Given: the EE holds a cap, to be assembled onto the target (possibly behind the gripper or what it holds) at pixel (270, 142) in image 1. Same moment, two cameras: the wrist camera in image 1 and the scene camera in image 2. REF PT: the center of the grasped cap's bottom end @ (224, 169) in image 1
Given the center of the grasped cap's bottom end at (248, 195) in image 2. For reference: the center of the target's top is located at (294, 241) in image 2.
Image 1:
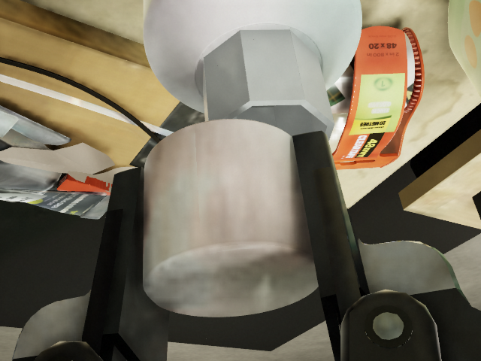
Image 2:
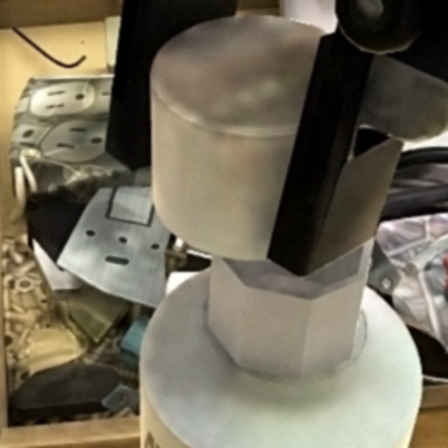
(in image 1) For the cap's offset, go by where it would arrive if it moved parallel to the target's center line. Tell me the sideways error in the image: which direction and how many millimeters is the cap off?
Left, 9.9 mm

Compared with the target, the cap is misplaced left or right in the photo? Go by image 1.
Left

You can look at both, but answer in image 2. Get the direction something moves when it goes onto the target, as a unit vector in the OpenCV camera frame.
[0.03, 0.76, 0.65]

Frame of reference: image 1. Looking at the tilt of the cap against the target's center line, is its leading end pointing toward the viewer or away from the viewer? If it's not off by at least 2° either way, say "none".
none

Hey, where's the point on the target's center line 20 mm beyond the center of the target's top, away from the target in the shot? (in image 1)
(284, 227)

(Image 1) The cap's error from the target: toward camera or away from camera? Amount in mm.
Away from camera, 1.6 mm.

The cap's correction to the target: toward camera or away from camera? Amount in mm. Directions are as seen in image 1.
Toward camera, 1.6 mm.

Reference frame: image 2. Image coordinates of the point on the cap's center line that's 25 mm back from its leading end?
(256, 70)

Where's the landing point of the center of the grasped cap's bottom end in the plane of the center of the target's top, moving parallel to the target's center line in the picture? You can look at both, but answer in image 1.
(223, 153)

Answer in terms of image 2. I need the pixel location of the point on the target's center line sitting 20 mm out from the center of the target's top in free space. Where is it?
(306, 145)

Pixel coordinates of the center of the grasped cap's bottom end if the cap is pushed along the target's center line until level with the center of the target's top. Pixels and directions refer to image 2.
(247, 213)

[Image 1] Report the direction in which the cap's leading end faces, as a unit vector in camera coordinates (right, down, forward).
[-0.09, -0.83, 0.54]

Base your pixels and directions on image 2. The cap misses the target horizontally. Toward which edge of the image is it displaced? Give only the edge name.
left

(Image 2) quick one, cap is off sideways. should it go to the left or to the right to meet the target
to the right
